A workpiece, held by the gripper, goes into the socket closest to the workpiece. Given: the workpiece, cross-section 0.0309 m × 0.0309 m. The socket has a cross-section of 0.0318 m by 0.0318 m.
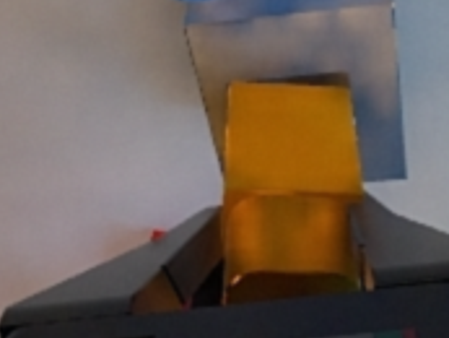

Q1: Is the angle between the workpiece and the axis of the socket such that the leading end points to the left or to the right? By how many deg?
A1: Left, 2°

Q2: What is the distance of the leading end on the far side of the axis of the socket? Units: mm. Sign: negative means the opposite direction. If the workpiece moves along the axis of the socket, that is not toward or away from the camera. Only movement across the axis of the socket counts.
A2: 0.3
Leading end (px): (285, 129)

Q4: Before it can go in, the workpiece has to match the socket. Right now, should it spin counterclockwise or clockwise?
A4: counterclockwise

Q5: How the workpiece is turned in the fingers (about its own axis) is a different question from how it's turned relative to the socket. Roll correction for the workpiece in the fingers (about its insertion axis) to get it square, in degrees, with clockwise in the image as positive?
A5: -12°

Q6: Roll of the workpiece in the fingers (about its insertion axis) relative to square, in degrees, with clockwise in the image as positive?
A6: 12°
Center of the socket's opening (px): (294, 122)

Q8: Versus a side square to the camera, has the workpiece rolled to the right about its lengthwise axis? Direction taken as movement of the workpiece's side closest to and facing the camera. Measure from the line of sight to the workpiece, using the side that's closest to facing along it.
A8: Yes
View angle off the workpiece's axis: 41°
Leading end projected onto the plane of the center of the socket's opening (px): (285, 123)
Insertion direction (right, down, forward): [0.01, -0.56, 0.83]
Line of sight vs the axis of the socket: 43°
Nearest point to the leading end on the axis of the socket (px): (294, 129)
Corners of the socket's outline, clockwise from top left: (225, 82), (348, 70), (359, 160), (245, 170)

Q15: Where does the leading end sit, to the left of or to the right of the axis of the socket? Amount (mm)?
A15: Left, 2.4 mm

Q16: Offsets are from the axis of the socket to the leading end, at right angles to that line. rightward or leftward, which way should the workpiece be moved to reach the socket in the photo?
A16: rightward
